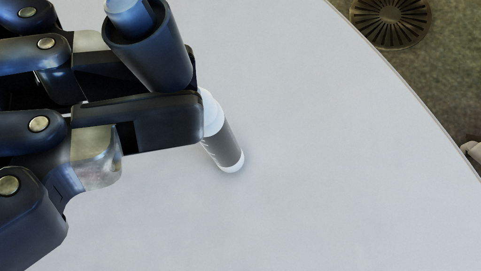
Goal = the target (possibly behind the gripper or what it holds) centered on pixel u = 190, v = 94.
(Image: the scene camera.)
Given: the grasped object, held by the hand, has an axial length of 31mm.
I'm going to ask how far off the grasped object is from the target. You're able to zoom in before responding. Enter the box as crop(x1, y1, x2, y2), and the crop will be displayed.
crop(120, 20, 290, 190)
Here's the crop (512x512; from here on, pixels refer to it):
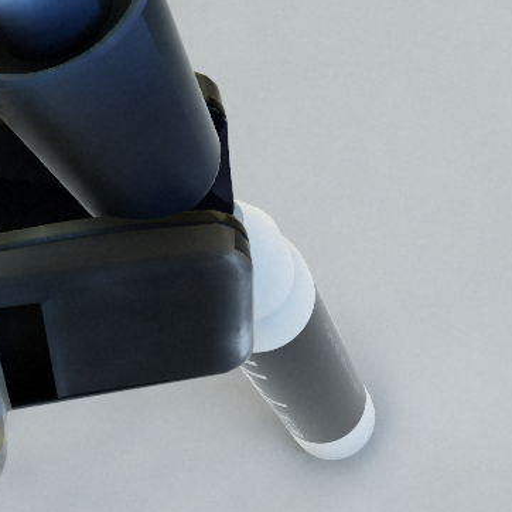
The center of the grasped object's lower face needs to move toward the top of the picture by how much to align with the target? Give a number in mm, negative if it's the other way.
5.2
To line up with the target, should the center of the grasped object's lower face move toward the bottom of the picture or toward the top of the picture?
up
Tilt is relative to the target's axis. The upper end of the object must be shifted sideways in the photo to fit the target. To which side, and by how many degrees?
Right, 6°
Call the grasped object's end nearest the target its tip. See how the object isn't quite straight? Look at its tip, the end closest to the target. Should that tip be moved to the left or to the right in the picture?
Left
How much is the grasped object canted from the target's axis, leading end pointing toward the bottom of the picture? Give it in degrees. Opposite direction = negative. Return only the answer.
13
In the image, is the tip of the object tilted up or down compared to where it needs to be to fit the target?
down
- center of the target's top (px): [212, 223]
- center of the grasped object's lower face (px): [151, 170]
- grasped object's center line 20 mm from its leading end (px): [64, 29]
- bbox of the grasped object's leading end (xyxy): [81, 111, 223, 233]
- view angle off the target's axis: 27°
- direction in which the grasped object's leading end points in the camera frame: [0.22, 0.48, 0.85]
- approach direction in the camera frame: [0.11, 0.28, 0.95]
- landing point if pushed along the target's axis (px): [213, 262]
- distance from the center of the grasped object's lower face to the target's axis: 5.3 mm
